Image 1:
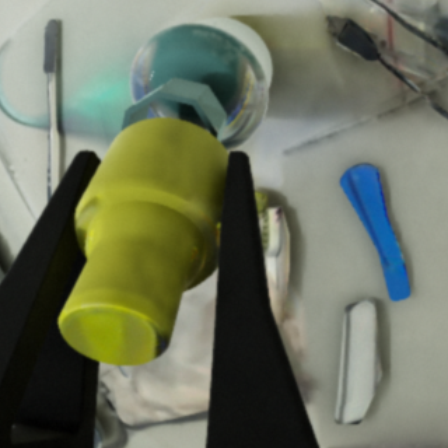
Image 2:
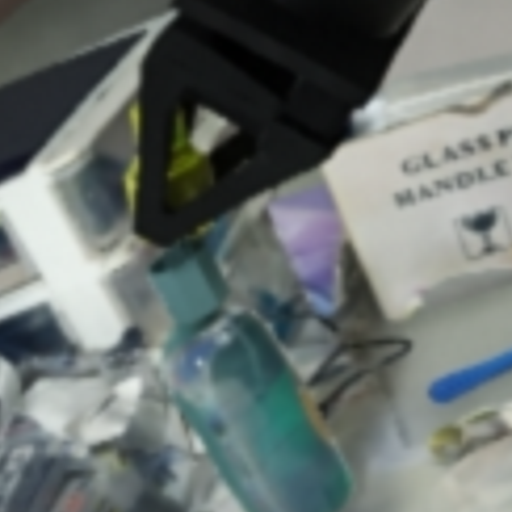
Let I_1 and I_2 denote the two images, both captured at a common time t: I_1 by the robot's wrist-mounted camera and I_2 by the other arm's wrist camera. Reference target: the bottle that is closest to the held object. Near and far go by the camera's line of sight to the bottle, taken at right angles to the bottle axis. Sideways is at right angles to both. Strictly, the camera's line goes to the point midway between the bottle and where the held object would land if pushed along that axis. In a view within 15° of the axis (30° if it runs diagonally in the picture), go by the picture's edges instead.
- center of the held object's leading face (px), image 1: (171,174)
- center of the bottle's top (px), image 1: (166,141)
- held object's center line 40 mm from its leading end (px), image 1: (125,301)
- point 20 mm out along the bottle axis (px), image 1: (147,164)
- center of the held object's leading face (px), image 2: (178,225)
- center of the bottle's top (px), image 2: (175,256)
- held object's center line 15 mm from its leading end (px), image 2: (171,189)
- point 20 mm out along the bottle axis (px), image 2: (152,211)
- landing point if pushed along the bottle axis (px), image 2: (190,248)
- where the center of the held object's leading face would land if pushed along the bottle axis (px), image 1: (179,161)

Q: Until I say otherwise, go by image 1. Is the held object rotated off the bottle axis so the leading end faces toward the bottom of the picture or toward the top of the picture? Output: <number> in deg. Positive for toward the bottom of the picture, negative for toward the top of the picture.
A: -15

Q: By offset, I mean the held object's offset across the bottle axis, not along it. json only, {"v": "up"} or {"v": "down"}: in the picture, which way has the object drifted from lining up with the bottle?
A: {"v": "down"}

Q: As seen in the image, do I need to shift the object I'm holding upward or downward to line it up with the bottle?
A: upward

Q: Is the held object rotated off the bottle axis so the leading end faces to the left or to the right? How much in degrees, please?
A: 0°
